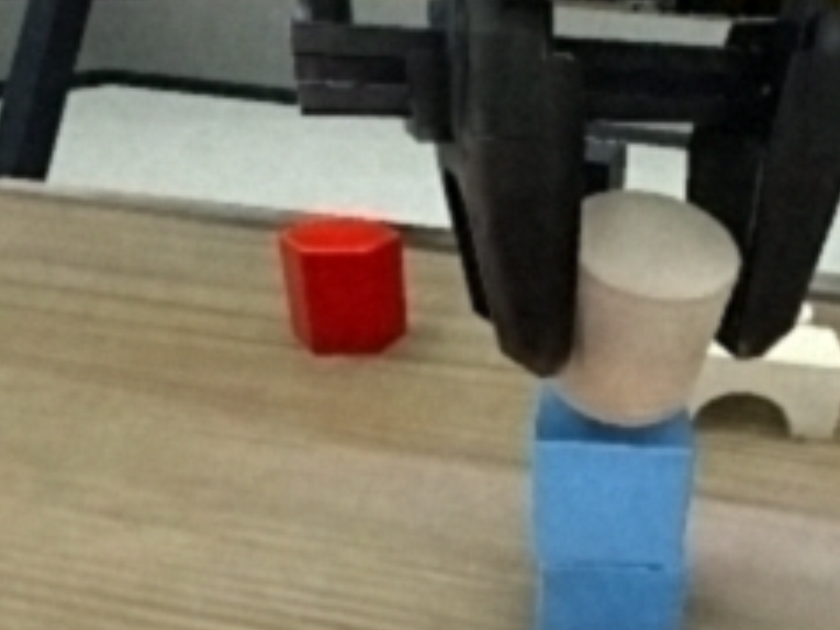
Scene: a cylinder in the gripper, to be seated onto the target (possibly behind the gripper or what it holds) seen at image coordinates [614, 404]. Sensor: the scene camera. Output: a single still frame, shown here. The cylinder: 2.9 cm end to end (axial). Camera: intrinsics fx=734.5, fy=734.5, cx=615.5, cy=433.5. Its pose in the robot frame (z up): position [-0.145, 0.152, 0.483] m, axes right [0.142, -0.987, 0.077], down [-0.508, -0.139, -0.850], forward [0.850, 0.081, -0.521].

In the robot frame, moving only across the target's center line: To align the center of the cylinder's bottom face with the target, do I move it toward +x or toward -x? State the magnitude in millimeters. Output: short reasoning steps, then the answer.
Move to the right ≈ -0.3 mm, along [0.10, -0.99, 0.00]
Move further from the camera ≈ 0.0 mm, along [0.99, 0.10, 0.00]
x: -0.3 × 0.1 + 0.0 × 0.99 = 0.0 mm
=> 0.0 mm

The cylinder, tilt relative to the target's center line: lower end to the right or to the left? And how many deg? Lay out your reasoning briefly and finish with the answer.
Lower end at [619, 369]
20 mm back along its center line: [641, 285]
If it were straight, that would be at [628, 266]
The difference has a component of 14.5 px to the right
At about 5.86 px/mm, that's 14.5 / 5.86 = 2.5 mm
Its top leans asin(2.5 / 20) = 7° that way, so its lower end points to the left
=> Left, 7°

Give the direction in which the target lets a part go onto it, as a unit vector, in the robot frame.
[0.00, 0.00, -1.00]

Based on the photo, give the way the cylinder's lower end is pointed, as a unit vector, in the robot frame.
[0.28, 0.15, -0.95]

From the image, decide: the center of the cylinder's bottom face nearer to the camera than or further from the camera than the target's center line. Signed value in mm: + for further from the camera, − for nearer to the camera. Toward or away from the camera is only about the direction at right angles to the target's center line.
0.0

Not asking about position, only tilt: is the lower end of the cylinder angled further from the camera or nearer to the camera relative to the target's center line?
Further

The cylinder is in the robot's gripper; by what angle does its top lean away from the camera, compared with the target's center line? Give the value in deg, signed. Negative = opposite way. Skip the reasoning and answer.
-17
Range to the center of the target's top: 14.2 cm
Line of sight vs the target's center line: 61°
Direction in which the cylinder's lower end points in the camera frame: [-0.18, 0.64, 0.75]
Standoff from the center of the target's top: 7.6 mm
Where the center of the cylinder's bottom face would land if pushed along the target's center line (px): [616, 405]
